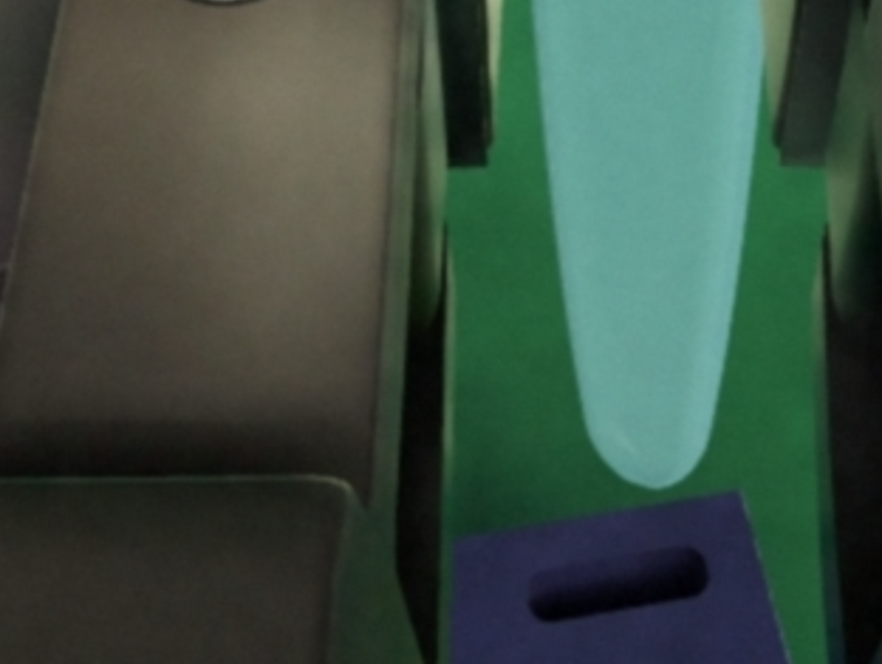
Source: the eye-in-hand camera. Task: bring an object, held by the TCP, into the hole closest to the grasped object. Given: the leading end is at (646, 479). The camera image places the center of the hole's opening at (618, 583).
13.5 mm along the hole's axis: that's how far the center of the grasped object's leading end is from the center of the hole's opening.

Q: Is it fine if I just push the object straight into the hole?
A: Not yet. Swing the object's tail end 11 deg closer to the camera, pivoting on its leading end. Twist it 37 deg counterclockwise, as seen from its tail end. Move the object 2.3 mm left. Then guide it straight in.
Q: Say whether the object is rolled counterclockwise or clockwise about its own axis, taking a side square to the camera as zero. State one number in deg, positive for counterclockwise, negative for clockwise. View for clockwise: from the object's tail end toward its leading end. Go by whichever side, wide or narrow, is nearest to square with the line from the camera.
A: -26
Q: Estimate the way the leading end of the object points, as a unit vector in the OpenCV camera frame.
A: [-0.04, 0.84, 0.55]
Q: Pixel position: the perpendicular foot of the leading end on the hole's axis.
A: (615, 482)
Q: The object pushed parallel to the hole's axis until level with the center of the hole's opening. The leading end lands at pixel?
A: (646, 580)
